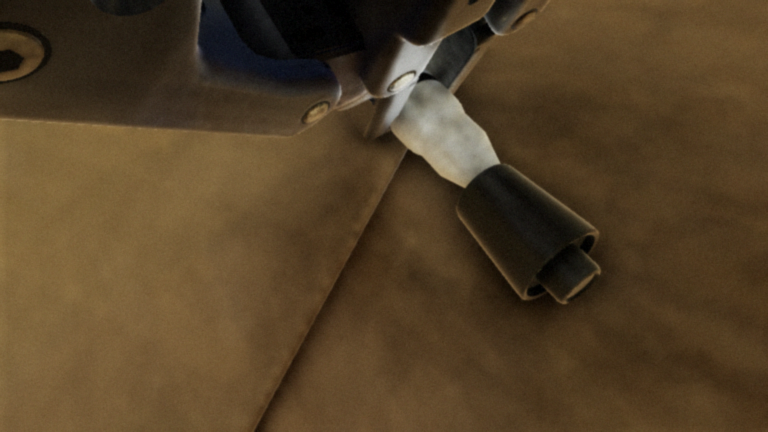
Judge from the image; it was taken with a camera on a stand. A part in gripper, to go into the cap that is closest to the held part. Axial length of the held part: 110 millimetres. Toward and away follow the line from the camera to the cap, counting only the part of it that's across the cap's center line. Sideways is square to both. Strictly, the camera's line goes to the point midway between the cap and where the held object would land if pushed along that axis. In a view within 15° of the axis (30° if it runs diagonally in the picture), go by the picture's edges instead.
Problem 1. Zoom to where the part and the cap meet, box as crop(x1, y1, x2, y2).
crop(400, 60, 640, 300)
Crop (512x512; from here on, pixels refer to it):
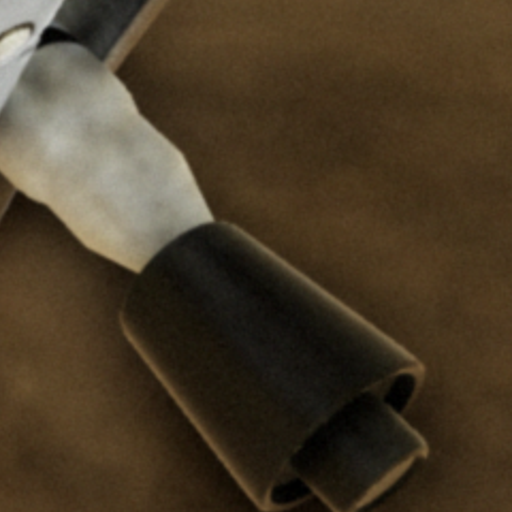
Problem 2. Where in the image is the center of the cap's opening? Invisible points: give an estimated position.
(180, 281)
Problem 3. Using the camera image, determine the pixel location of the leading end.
(190, 257)
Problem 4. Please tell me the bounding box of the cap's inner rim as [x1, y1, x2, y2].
[122, 223, 238, 336]
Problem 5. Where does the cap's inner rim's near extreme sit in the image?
(155, 258)
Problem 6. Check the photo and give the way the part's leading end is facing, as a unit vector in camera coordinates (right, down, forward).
[0.52, 0.67, -0.53]
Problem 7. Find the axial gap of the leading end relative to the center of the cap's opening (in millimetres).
3.2
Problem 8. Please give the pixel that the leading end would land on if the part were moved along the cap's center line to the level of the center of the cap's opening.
(210, 276)
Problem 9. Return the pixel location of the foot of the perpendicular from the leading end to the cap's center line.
(160, 262)
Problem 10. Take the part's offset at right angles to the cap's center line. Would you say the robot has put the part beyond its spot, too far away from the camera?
Yes
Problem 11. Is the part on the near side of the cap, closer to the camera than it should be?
No
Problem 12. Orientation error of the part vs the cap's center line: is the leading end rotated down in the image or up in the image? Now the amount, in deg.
1° down
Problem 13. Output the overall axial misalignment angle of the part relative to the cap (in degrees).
1
